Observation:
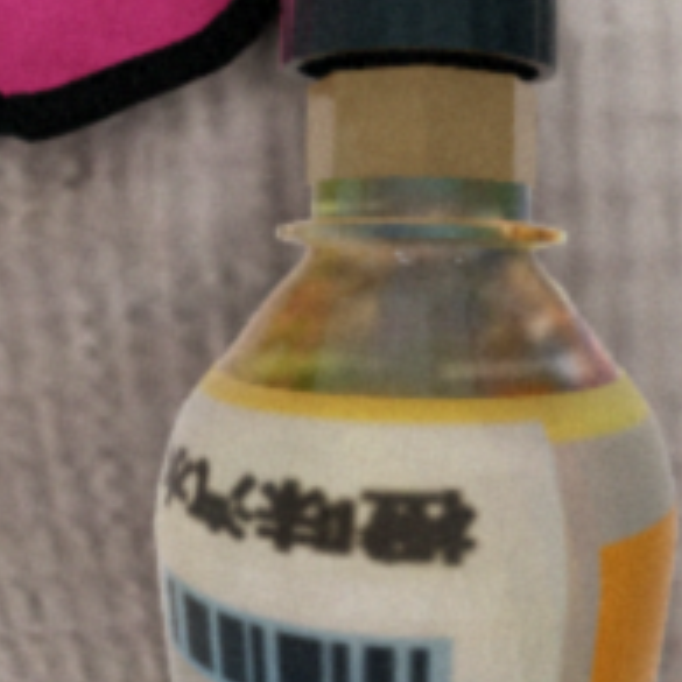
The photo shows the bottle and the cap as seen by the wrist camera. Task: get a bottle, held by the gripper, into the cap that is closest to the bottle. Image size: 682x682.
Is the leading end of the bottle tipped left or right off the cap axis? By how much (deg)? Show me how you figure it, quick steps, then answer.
Leading end at [422, 87]
50 mm back along its center line: [416, 507]
If it were straight, that would be at [414, 502]
The difference has a component of 2.0 px right
At about 8.14 px/mm, that's 2.0 / 8.14 = 0.2 mm
Its tail end leans asin(0.2 / 50) = 0° that way
So: 0 degrees
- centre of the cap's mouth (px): [419, 71]
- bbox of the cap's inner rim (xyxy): [298, 50, 540, 87]
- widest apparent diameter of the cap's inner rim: 242 px
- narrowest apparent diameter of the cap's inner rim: 37 px
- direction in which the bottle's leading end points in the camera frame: [0.01, -0.96, -0.26]
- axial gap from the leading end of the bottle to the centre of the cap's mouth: 1.9 mm
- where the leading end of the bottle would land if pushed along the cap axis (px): [422, 71]
